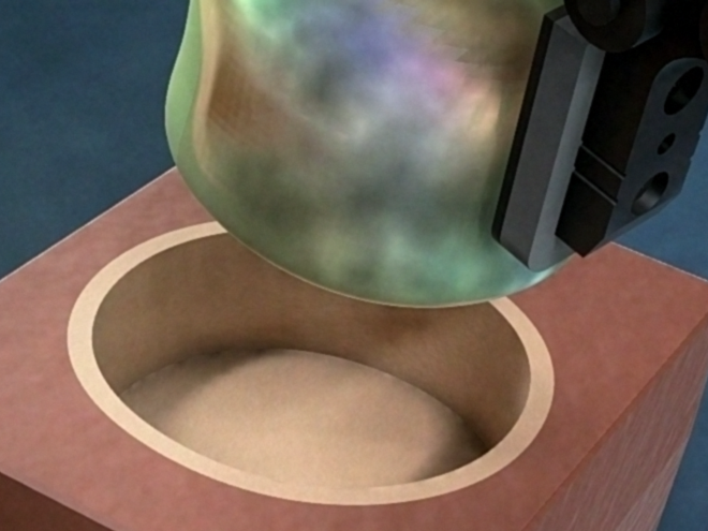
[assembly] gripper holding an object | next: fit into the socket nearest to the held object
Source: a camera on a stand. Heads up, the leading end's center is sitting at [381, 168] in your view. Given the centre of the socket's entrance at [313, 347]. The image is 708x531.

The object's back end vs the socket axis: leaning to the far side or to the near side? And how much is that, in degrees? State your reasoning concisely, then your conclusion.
Leading end at [381, 168]
20 mm back along its center line: [411, 52]
If it were straight, that would be at [401, 40]
The difference has a component of 8.9 px to the near side
At about 3.3 px/mm, that's 8.9 / 3.3 = 2.7 mm
Its back end leans asin(2.7 / 20) = 8° that way, so its leading end points to the far side
=> near side, 8°
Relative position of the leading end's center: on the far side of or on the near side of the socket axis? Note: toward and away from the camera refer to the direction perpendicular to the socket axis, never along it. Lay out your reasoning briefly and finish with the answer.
Leading end at [381, 168], socket at [313, 347]
Gap along the axis ≈ 28.8 mm
Pushed straight in, it lands at [355, 333]
Its miss has a component of 19.6 px to the far side
Scale that way ≈ 3.83 px/mm
Offset = 19.6 / 3.83 = 5.1 mm
=> far side
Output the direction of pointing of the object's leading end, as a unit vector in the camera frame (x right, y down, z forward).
[-0.19, 0.69, 0.70]
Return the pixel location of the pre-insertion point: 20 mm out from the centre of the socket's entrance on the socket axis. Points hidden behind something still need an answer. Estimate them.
[329, 233]
